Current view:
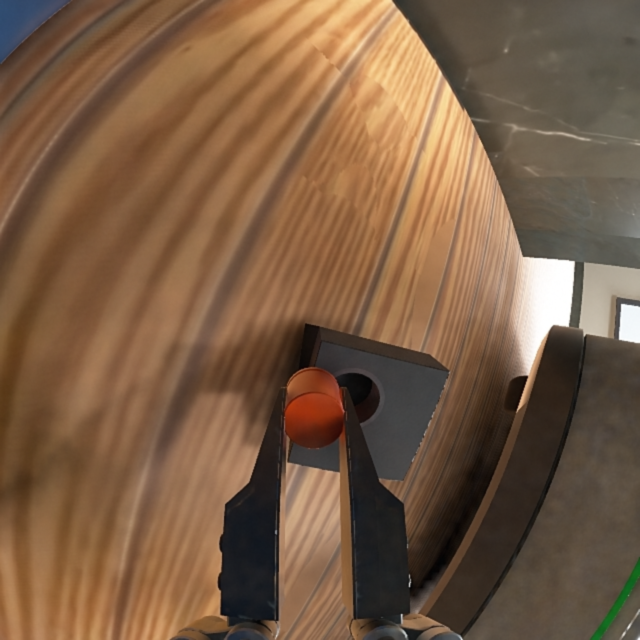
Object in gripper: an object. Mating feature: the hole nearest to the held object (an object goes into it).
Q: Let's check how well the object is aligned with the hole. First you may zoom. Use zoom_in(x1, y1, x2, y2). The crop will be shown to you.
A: zoom_in(170, 200, 400, 430)
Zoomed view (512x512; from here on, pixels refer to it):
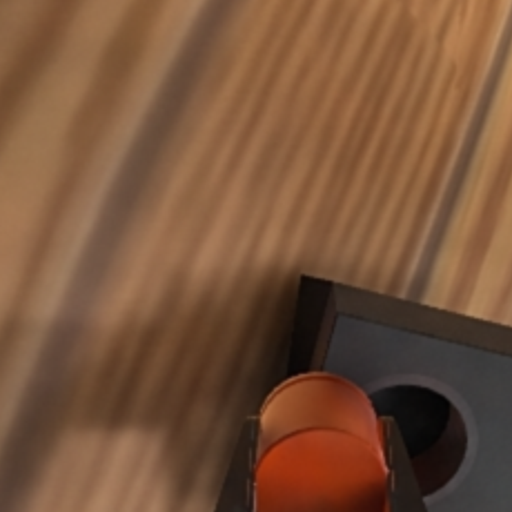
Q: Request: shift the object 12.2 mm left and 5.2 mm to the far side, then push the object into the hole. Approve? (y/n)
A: No. That move goes the wrong way. Swing the object's tail end 5° to the far side, pivoting on its leading end. Shift the object 12.2 mm right and 5.2 mm to the far side. Then guide it straight in.
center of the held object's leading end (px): (317, 428)
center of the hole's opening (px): (403, 445)
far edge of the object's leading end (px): (326, 482)
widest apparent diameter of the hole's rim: 131 px
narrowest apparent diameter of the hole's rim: 116 px
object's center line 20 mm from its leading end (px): (320, 481)
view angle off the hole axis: 26°
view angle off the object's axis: 19°
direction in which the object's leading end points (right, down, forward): [-0.04, -0.09, 1.00]
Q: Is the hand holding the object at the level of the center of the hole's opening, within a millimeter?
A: yes
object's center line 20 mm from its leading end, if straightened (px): (318, 494)
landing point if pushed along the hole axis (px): (317, 426)
